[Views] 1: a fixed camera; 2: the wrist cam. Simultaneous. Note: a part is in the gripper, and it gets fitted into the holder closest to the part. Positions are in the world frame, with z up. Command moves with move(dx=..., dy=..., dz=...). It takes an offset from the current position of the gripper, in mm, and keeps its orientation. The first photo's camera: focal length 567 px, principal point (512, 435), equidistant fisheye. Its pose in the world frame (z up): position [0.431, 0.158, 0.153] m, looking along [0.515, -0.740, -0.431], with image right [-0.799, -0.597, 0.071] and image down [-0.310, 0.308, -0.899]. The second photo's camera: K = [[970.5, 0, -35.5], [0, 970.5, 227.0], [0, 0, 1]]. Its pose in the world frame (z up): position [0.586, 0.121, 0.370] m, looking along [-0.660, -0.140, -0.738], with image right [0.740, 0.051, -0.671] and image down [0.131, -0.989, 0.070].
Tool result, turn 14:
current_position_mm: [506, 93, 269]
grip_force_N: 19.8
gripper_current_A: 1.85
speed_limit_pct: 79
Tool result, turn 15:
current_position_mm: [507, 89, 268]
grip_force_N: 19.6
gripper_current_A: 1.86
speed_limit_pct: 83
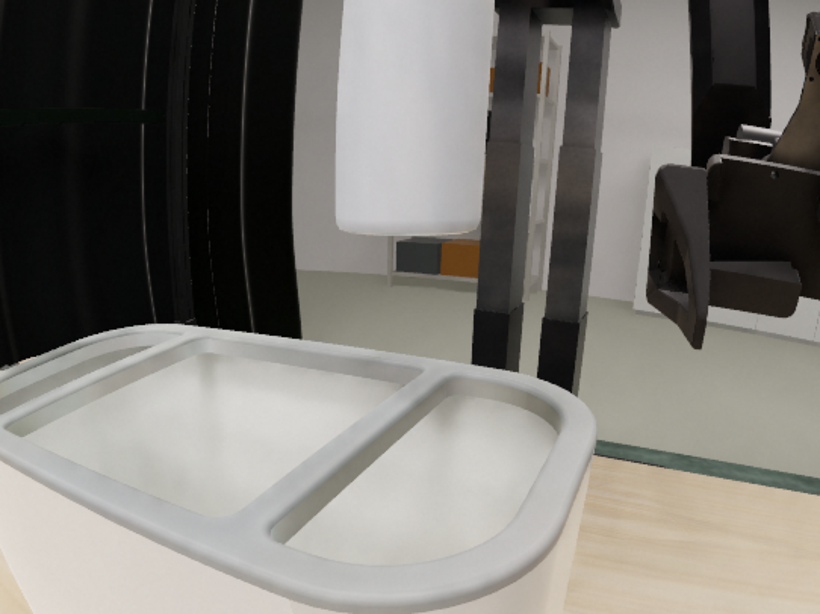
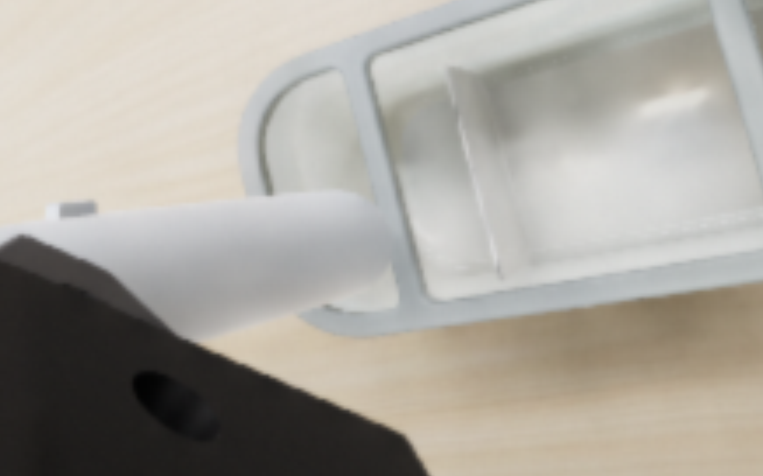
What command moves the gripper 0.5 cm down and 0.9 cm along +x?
move(dx=9, dy=0, dz=-5)
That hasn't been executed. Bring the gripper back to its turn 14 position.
move(dx=-1, dy=4, dz=1)
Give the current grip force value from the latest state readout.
19.6 N
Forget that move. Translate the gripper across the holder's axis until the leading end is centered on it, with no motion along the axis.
move(dx=-19, dy=7, dz=0)
